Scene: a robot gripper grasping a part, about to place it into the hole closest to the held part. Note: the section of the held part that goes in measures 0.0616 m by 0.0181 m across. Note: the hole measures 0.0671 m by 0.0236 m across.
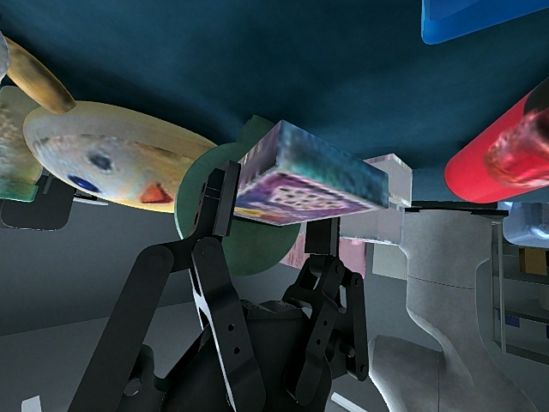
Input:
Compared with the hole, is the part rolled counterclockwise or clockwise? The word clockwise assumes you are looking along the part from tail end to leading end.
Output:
Clockwise
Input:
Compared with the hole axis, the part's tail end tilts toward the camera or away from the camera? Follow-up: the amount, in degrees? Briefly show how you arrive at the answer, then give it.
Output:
Leading end at (249, 207)
50 mm back along its center line: (283, 193)
If it were straight, that would be at (282, 202)
The difference has a component of 3.1 px away from the camera
At about 1.43 px/mm, that's 3.1 / 1.43 = 2.2 mm
Its tail end leans asin(2.2 / 50) = 3° that way, so its leading end points toward the camera
Answer: Away, 3 degrees
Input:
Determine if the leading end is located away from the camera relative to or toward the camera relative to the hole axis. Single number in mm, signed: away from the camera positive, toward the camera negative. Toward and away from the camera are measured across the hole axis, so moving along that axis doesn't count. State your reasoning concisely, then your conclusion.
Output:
Leading end at (249, 207), hole at (250, 207)
Gap along the axis ≈ 4.0 mm
Pushed straight in, it lands at (247, 207)
Its miss has a component of 2.9 px toward the camera
Scale that way ≈ 1.13 px/mm
Offset = 2.9 / 1.13 = 2.6 mm
Answer: -2.6
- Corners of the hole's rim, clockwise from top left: (212, 183), (285, 202), (282, 228), (205, 214)
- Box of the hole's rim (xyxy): [205, 183, 285, 228]
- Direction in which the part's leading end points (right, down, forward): [-0.52, 0.17, 0.84]
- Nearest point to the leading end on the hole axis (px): (252, 207)
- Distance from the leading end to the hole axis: 2.6 mm
